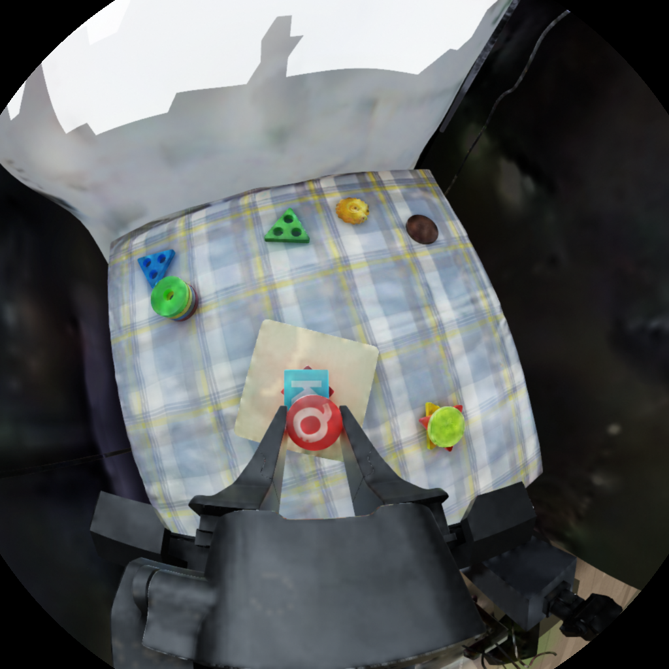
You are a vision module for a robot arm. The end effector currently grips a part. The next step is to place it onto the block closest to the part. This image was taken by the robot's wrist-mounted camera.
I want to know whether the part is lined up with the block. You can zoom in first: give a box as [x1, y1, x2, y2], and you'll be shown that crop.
[240, 330, 430, 520]
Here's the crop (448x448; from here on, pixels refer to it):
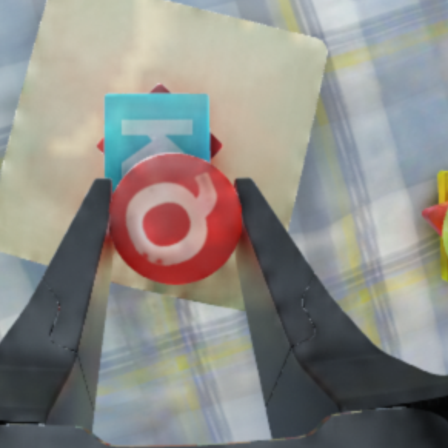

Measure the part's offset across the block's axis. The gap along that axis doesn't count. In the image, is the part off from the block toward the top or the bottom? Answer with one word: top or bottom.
bottom

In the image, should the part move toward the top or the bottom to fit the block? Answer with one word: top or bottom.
top

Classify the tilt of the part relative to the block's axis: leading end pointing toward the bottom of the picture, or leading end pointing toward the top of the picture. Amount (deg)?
0 deg

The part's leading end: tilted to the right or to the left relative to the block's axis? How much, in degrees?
0 deg

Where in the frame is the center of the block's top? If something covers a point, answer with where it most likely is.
[157, 146]

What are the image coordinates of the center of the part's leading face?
[171, 208]

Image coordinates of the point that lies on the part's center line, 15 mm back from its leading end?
[173, 214]

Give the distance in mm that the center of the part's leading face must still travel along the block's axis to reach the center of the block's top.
Unclear when looking along the axis: probably 0 to 11 mm. A look from the side would settle it.

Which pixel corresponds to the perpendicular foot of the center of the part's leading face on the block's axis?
[157, 146]

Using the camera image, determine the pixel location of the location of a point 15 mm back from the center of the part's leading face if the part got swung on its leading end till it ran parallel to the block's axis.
[173, 214]

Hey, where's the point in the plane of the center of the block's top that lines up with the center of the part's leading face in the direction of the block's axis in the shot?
[171, 207]
